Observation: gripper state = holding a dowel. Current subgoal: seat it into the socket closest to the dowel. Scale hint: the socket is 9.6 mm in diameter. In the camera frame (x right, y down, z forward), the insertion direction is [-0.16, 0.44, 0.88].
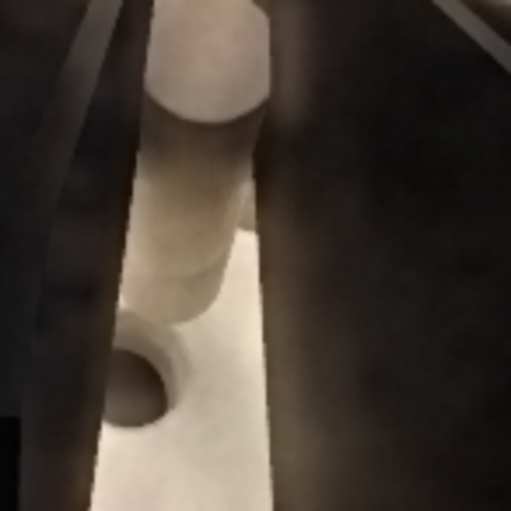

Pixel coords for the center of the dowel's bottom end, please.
(169, 272)
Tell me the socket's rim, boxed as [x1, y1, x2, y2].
[71, 307, 190, 428]
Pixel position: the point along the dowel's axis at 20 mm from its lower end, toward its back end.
(182, 196)
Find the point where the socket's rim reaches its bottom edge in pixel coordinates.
(129, 428)
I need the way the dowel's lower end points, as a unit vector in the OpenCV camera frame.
[-0.09, 0.45, 0.89]
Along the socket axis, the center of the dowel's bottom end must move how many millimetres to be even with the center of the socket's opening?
Unclear from nearly end-on: probably 7 to 24 mm. A side view would help.
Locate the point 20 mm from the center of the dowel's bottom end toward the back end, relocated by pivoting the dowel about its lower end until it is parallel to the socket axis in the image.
(202, 199)
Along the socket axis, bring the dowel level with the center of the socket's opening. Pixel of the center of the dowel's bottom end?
(153, 305)
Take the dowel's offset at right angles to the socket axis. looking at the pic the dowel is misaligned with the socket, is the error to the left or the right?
to the right
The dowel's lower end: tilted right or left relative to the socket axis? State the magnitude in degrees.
4° right
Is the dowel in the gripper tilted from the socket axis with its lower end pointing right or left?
Right
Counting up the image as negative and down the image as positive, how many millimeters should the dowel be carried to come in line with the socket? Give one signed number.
+5.4 mm
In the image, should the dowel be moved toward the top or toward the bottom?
Bottom
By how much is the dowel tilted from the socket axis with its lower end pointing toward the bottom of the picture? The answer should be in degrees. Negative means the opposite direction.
0
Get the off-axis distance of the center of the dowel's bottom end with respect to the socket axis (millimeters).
5.7
